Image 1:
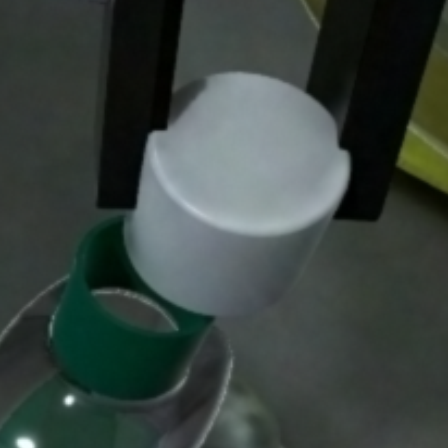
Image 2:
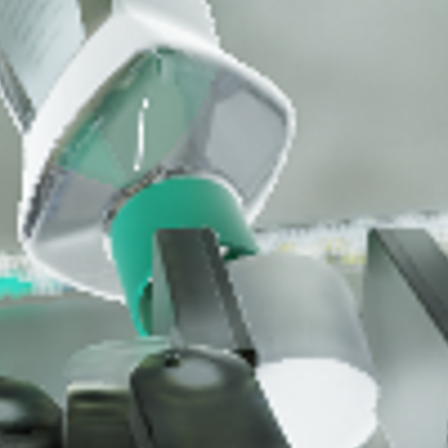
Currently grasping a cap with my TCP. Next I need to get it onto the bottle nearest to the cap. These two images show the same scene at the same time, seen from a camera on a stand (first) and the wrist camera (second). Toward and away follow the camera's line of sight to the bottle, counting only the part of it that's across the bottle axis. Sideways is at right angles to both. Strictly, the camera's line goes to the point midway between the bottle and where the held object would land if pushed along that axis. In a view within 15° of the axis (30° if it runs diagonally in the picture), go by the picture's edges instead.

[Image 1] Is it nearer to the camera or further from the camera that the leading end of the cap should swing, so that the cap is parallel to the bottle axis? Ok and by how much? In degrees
Nearer, 7°
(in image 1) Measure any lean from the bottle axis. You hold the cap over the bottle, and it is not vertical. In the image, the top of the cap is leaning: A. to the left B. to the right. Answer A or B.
A
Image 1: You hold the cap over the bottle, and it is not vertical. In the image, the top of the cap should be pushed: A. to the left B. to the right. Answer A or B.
B
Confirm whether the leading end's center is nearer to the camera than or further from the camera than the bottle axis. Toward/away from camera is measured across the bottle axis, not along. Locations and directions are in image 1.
Further
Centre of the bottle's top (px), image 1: (151, 273)
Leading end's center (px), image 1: (214, 238)
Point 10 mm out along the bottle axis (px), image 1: (173, 224)
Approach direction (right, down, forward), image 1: [-0.14, 0.52, 0.84]
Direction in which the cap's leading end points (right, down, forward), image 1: [-0.03, 0.45, 0.89]
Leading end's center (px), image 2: (264, 314)
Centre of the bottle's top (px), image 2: (203, 300)
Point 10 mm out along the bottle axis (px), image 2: (222, 349)
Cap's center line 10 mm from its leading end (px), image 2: (278, 371)
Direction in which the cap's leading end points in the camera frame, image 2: [-0.06, -0.68, 0.73]
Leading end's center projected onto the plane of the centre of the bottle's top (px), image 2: (250, 284)
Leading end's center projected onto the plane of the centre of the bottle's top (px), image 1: (199, 268)
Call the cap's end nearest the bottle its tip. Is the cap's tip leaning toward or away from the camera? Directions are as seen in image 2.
It's leaning toward the camera.
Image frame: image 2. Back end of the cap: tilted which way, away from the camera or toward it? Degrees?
Away from the camera, 3°
